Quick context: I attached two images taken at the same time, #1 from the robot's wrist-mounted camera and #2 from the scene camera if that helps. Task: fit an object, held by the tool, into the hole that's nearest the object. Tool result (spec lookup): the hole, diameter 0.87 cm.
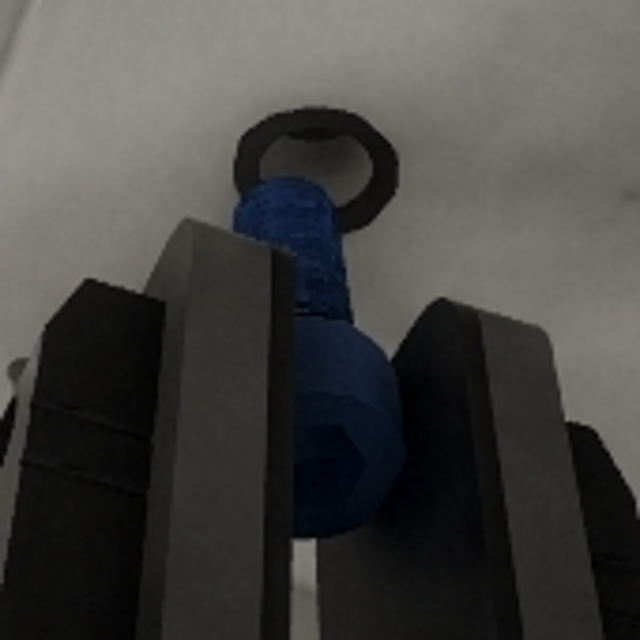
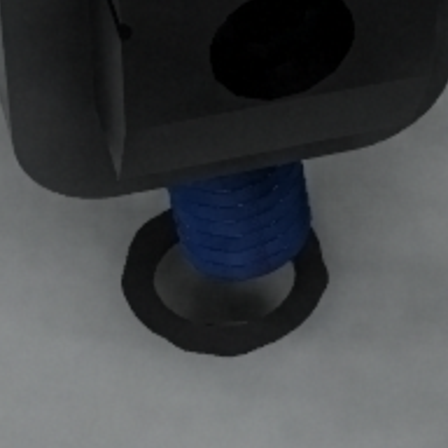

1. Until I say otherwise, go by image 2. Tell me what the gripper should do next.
Swing the object's tail end 6° right, pivoting on its leading end. Move the object 1.4 mm left and 2.0 mm to the far side. Then push it straight in.
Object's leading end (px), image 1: (284,221)
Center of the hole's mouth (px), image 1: (316,173)
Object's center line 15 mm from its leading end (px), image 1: (297,343)
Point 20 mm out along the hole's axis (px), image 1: (320,352)
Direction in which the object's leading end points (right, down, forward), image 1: [-0.08, -0.54, 0.84]
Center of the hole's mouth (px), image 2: (224,270)
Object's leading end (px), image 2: (246,230)
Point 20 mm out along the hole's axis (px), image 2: (212,31)
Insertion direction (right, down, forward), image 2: [0.00, 0.72, 0.69]
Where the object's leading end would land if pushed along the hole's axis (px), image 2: (248,294)
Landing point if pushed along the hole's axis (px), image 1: (284,173)

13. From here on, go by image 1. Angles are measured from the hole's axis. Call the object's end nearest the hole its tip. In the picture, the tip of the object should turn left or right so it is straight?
right

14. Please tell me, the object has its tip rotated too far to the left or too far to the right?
Too far to the left.

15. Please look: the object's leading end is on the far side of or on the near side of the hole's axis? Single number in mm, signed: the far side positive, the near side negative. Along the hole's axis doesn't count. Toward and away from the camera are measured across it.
0.0

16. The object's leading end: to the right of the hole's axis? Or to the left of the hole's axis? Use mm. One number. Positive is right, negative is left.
-2.4

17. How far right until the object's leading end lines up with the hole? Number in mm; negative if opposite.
+2.4
